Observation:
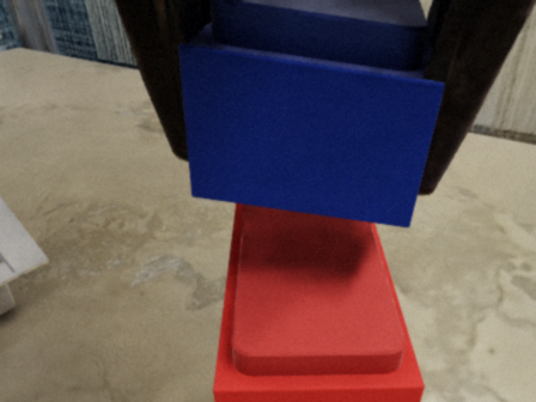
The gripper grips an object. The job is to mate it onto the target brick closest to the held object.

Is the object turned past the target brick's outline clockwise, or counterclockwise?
clockwise
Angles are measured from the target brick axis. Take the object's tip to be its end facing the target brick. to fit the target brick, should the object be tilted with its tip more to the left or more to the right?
right
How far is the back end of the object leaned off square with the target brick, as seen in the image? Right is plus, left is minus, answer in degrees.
2.9°
